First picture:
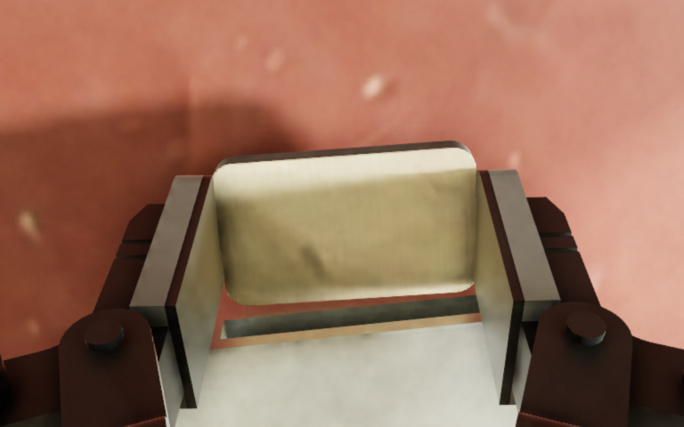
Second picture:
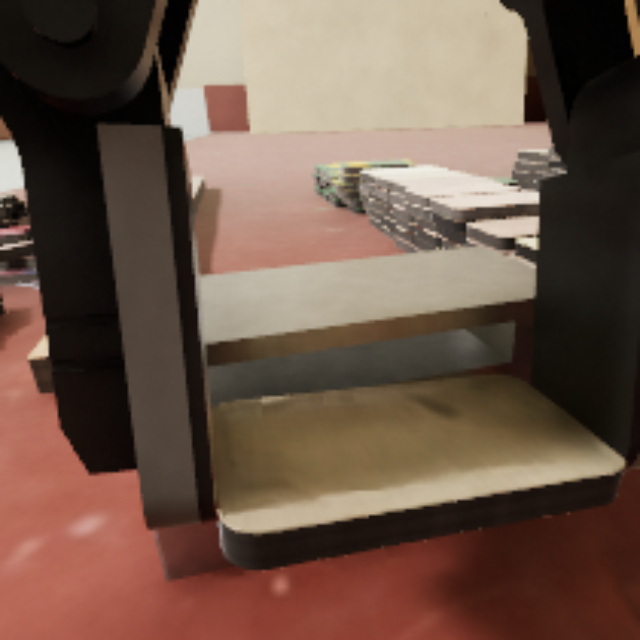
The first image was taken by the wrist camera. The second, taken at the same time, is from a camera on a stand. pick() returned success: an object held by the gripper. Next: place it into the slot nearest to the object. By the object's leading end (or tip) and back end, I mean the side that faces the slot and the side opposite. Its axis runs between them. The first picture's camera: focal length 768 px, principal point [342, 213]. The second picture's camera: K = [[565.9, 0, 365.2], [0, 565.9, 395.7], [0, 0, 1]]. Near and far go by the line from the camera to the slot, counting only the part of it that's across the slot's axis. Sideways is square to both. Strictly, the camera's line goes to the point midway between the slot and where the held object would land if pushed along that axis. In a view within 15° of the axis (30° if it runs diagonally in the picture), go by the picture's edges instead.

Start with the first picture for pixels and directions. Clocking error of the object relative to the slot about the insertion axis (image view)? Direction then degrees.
CW 4 deg
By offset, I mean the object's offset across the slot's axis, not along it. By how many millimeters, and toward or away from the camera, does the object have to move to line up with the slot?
4.7 mm toward the camera.
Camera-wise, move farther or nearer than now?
Nearer
